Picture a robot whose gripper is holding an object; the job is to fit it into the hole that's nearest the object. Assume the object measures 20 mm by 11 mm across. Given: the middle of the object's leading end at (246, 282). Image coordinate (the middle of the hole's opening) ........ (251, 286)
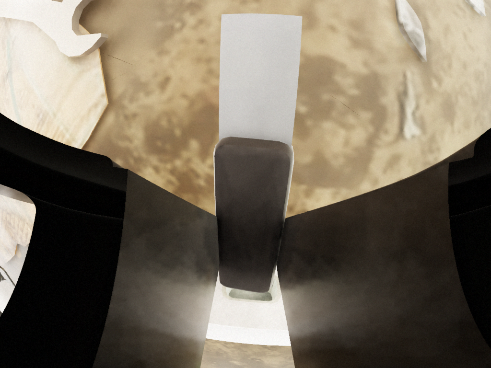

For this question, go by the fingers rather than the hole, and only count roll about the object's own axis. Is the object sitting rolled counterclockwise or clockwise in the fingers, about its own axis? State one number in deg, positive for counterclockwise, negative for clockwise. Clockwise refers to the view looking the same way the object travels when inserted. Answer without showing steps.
-10
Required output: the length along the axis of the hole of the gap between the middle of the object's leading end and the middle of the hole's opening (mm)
8 mm
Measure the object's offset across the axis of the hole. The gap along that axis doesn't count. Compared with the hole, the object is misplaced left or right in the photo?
Left
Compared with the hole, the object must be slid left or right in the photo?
Right
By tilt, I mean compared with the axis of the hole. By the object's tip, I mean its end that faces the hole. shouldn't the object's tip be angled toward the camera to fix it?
no
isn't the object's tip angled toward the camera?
yes
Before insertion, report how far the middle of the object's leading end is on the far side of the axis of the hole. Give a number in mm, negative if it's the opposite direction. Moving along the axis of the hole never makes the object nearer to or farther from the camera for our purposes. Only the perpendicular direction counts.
-2
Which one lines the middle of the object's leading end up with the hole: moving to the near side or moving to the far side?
far side
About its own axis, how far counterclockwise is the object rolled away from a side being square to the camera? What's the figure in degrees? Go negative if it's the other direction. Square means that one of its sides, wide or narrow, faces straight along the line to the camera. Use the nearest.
-7
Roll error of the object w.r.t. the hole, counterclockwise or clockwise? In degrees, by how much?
clockwise, 5 degrees
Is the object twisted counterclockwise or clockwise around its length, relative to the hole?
clockwise
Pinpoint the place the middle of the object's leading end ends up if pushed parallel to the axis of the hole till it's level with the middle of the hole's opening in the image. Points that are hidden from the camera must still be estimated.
(245, 290)
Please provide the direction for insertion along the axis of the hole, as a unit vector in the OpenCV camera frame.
[-0.03, 0.78, 0.62]
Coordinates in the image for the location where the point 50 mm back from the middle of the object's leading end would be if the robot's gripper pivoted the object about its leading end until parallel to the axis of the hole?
(253, 178)
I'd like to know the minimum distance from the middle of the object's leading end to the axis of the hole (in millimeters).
3 mm
